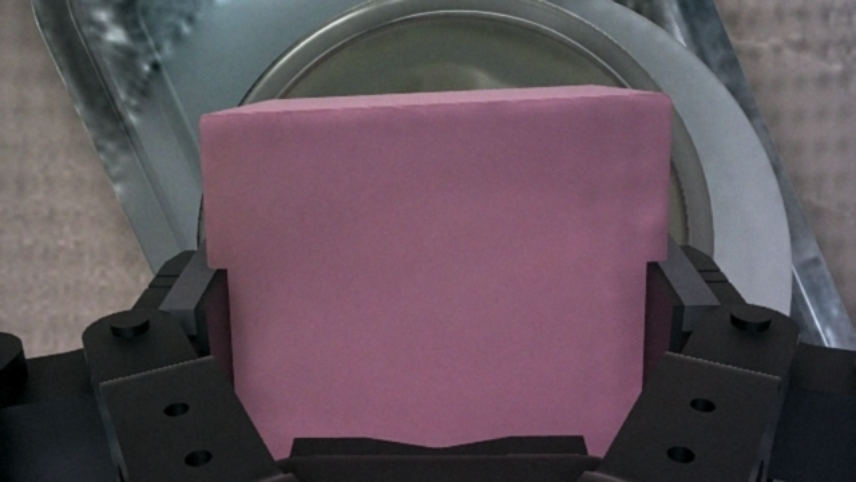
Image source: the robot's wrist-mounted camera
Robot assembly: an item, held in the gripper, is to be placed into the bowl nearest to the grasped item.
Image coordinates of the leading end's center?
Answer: (433, 254)
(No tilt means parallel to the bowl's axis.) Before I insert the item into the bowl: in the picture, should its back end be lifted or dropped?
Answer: Lifted
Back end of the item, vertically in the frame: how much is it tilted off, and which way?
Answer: 9°, down
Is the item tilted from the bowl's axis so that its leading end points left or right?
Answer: Right
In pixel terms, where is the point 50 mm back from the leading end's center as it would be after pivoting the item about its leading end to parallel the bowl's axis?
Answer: (456, 271)
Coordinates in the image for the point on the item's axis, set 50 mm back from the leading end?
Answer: (436, 320)
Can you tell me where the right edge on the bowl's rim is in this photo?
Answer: (692, 246)
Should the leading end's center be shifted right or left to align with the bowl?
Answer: Right
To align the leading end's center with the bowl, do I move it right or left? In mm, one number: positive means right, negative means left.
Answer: +10.0
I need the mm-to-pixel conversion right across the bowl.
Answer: 3.8
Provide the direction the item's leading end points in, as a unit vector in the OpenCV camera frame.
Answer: [0.00, -0.20, 0.98]
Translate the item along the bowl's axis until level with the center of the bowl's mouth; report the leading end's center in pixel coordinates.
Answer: (422, 247)
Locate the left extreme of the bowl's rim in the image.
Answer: (220, 247)
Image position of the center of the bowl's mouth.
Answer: (461, 246)
